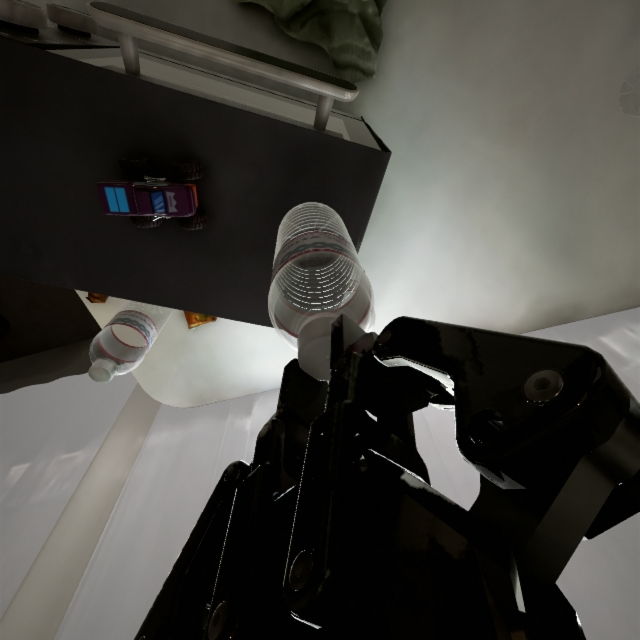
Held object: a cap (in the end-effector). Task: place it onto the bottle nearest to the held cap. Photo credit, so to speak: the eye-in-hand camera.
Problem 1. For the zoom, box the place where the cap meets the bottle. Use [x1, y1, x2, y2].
[260, 240, 410, 390]
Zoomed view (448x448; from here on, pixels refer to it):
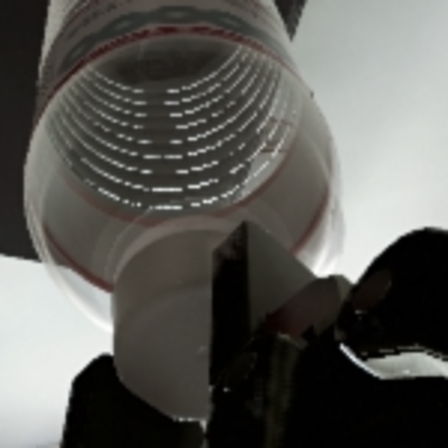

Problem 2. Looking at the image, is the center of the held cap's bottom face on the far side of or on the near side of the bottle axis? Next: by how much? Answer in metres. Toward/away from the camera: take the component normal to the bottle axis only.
near side, 0.0071 m

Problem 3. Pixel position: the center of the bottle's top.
(196, 291)

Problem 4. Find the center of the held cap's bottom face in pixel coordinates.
(198, 305)

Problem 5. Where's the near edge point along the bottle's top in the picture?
(187, 219)

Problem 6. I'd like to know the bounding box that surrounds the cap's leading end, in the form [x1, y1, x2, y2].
[111, 229, 284, 375]

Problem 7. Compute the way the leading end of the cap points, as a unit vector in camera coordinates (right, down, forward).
[-0.05, -0.50, 0.87]

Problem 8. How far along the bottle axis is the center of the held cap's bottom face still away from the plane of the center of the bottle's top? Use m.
0.0149 m

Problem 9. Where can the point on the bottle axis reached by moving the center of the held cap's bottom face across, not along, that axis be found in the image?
(202, 342)

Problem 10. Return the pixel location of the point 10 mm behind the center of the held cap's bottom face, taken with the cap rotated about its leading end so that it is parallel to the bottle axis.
(203, 343)

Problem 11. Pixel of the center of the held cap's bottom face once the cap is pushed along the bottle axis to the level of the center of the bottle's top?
(192, 256)
